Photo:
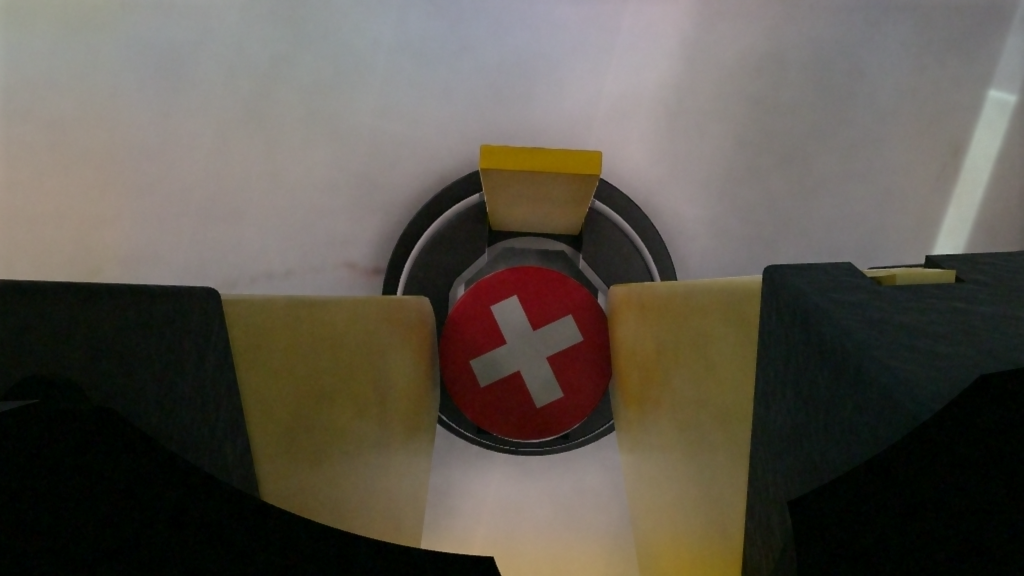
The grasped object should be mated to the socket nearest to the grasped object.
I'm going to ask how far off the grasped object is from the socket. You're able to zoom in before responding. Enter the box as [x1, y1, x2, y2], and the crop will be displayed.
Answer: [330, 166, 740, 576]
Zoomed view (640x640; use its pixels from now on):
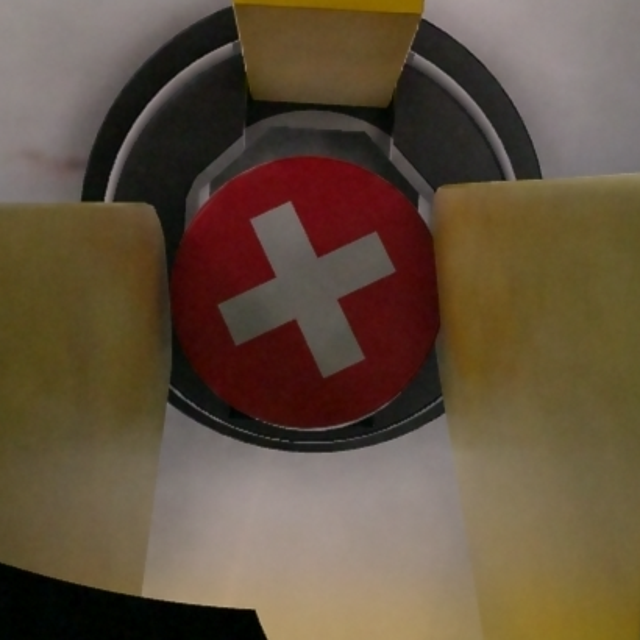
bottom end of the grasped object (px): (309, 301)
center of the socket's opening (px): (310, 264)
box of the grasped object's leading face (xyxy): [183, 177, 436, 430]
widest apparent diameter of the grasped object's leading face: 255 px
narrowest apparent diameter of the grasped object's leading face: 252 px
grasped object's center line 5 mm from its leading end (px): (307, 293)
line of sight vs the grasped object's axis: 8°
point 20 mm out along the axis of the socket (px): (309, 307)
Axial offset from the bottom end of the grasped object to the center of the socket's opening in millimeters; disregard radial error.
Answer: Can't tell exactly from nearly end-on: roughly 16 to 29 mm. A look from the side would settle it.
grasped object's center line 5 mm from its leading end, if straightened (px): (309, 314)
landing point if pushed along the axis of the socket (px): (310, 263)
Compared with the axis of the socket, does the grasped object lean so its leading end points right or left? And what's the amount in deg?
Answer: right, 1°
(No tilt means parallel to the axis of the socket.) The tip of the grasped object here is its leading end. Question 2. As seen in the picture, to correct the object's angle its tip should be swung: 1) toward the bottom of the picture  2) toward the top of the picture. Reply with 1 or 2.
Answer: 2
